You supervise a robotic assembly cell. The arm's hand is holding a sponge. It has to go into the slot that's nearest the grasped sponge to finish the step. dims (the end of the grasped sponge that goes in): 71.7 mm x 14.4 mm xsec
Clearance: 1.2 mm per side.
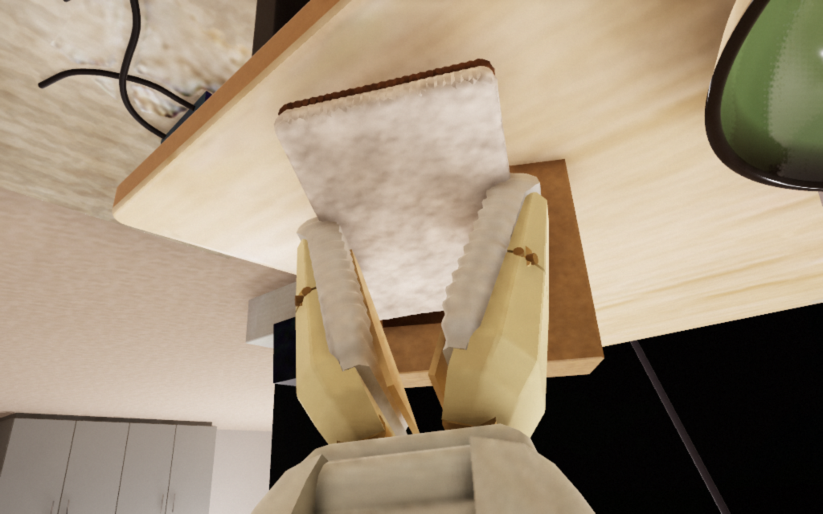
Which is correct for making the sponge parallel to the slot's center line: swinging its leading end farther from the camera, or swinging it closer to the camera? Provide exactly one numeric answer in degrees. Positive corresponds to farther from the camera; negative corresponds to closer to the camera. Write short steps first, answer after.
Leading end at (445, 301)
50 mm back along its center line: (419, 220)
If it were straight, that would be at (432, 259)
The difference has a component of 45.3 px farther from the camera
At about 2.41 px/mm, that's 45.3 / 2.41 = 18.8 mm
Its back end leans asin(18.8 / 50) = 22° that way, so its leading end points closer to the camera
So: +22

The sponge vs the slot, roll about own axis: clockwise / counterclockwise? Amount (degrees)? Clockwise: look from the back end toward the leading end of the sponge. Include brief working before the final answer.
Across its leading end, its midline runs from (372, 313) to (521, 289)
Matched to the slot, that would run from (373, 311) to (521, 291)
So it's rolled about 1° counterclockwise
So: counterclockwise, 1°
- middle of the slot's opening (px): (446, 304)
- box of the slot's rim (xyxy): [367, 279, 531, 329]
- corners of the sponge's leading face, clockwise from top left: (373, 302), (519, 278), (524, 301), (372, 324)
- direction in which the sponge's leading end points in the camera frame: [0.24, 0.68, 0.69]
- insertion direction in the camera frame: [0.15, 0.38, 0.91]
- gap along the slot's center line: 4.3 mm
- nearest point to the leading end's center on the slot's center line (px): (446, 301)
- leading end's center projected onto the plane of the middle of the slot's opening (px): (446, 304)
